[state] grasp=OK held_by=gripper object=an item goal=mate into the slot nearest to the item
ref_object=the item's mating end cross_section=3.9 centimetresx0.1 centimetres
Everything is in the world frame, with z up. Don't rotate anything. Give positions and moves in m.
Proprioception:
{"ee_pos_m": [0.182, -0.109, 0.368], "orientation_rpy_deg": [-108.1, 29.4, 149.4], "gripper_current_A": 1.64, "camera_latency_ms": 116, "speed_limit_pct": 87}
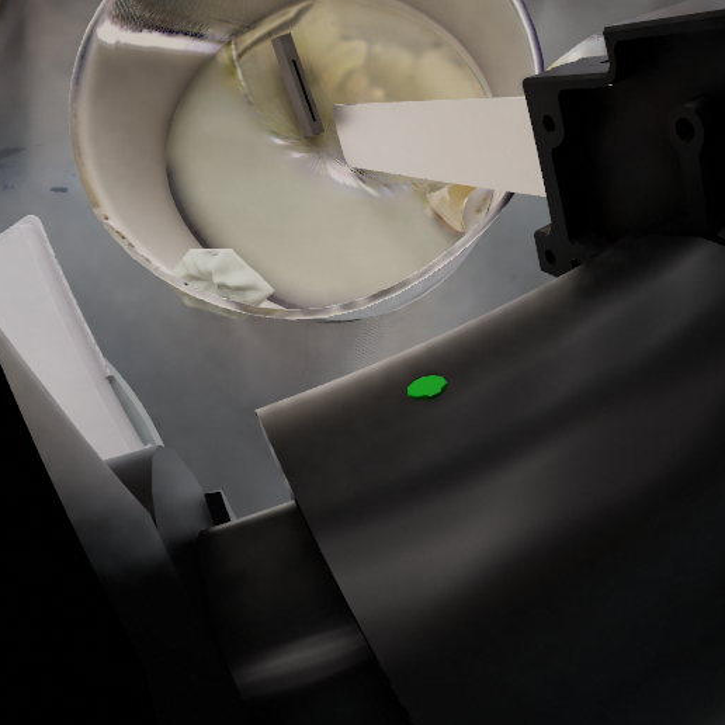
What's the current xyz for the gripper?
[0.182, -0.109, 0.368]
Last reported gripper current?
1.64 A
